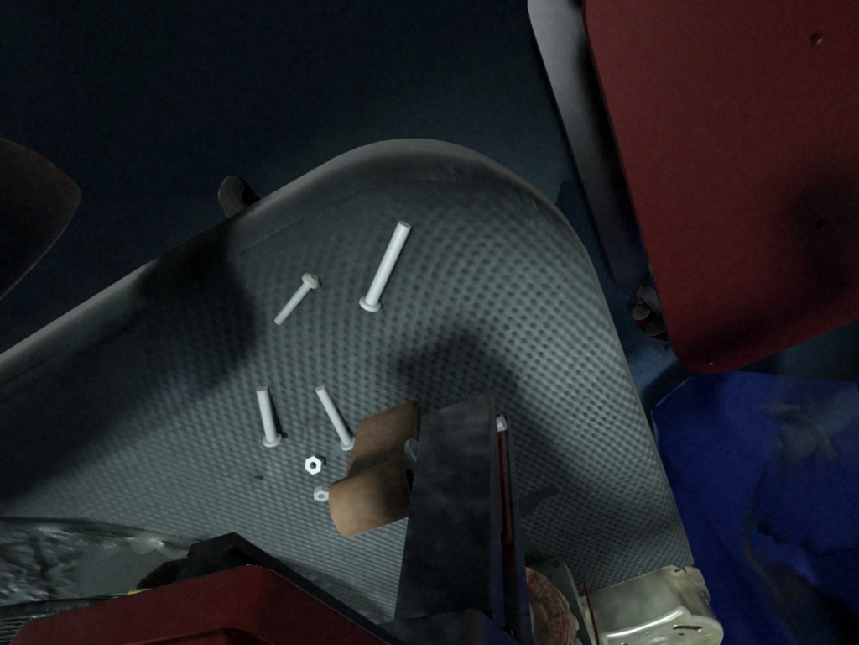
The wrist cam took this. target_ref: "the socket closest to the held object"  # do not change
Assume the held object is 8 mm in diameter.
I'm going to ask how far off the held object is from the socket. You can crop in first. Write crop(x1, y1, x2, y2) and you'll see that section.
crop(330, 390, 480, 540)
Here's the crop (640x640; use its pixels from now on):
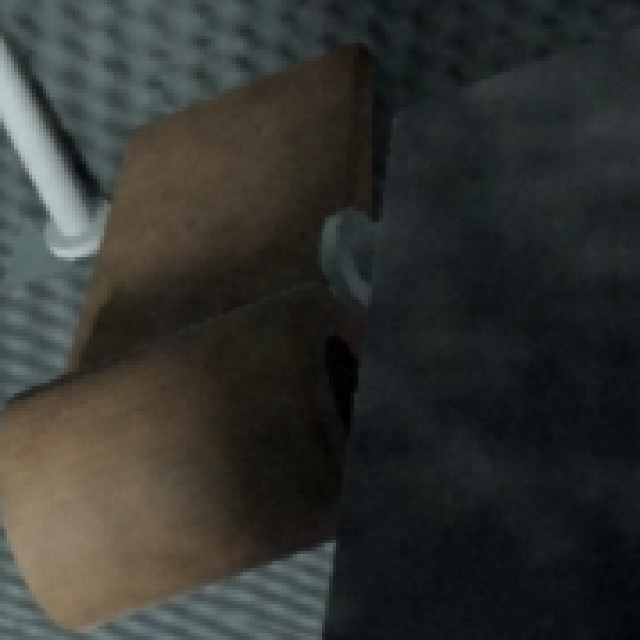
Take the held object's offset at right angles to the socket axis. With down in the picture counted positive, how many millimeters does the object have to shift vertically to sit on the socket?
9.8 mm
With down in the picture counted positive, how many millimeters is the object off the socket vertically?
-9.8 mm
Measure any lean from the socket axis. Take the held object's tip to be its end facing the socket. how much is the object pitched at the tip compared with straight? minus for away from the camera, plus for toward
-12.7°
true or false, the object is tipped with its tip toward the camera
false
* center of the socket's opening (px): [353, 398]
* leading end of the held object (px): [336, 267]
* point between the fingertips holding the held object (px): [581, 133]
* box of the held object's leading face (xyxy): [309, 218, 362, 317]
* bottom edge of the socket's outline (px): [375, 463]
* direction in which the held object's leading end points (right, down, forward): [-0.86, 0.36, 0.37]
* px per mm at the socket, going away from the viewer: 3.7
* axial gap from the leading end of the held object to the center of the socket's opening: 2.8 mm
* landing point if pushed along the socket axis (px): [304, 279]
